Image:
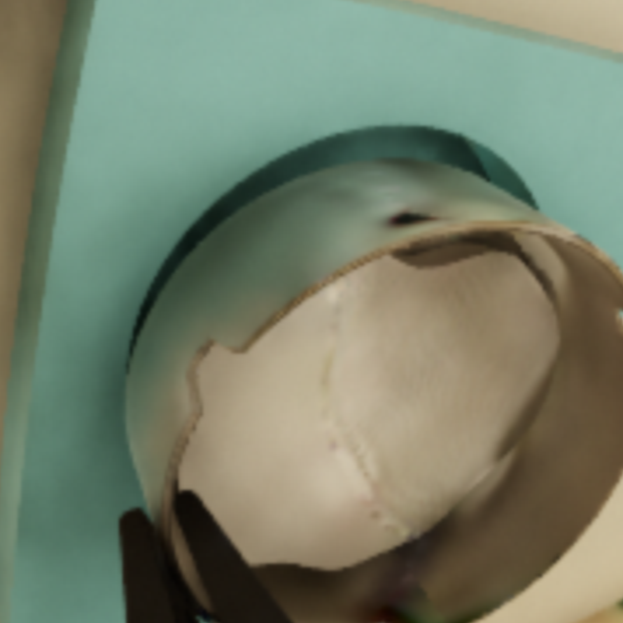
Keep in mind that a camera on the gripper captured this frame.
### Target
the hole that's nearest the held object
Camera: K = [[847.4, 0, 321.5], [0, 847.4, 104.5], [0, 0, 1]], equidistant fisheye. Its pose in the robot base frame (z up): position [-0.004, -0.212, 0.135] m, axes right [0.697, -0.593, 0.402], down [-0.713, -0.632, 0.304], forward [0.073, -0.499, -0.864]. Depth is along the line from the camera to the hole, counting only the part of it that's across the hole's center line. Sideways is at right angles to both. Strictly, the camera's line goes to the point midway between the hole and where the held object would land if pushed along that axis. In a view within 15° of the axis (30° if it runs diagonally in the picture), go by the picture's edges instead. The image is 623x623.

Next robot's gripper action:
Tilt the held object's tail end 5° away from the camera, pivoting on its leading end. Move the held object 3.8 mm right. Then guide it straight in.

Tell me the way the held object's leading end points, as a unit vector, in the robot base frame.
[-0.02, -0.09, -1.00]

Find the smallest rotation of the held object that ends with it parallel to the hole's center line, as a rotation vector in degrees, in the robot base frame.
[5, -1, 0]

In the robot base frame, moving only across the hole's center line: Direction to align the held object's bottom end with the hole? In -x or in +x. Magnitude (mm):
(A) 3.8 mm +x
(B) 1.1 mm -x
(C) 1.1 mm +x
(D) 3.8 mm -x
A

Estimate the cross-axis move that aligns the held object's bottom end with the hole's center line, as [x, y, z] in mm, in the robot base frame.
[3.8, 0.0, 0.0]

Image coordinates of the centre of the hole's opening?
(359, 347)

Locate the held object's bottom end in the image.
(356, 377)

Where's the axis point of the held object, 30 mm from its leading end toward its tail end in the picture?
(436, 476)

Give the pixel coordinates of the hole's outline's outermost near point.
(234, 185)

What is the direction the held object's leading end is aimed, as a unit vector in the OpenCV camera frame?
[-0.36, -0.23, 0.90]

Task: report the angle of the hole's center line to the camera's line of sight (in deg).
44°

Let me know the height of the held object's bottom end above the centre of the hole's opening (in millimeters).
5.0 mm

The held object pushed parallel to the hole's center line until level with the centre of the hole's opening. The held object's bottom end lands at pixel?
(344, 362)

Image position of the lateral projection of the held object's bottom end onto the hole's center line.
(372, 362)
